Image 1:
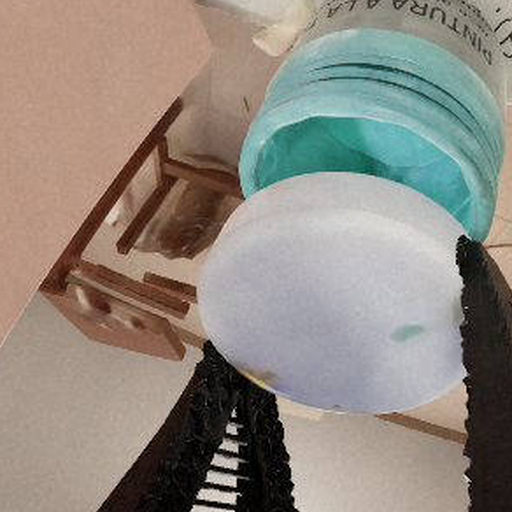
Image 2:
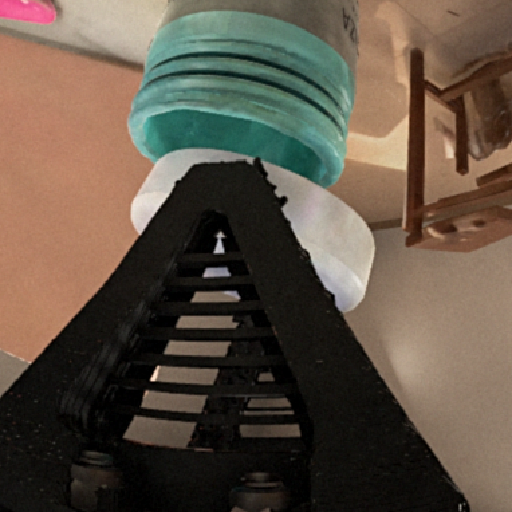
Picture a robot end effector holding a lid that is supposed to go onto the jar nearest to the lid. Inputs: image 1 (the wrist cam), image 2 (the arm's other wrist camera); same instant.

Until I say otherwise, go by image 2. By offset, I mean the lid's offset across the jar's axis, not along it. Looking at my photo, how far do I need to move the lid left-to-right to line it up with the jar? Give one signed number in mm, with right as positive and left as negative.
-11.4 mm
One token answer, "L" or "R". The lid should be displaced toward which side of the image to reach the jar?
L
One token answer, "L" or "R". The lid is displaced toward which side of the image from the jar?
R
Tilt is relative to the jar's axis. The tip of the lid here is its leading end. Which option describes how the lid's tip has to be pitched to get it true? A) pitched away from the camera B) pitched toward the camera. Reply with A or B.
B
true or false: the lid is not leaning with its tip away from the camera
false
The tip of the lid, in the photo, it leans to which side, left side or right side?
right
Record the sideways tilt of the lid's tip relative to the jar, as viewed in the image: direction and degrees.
Right, 12°
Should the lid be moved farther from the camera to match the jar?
No
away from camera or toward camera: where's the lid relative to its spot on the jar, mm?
away from camera, 2.3 mm
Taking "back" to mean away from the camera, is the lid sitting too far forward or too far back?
too far back
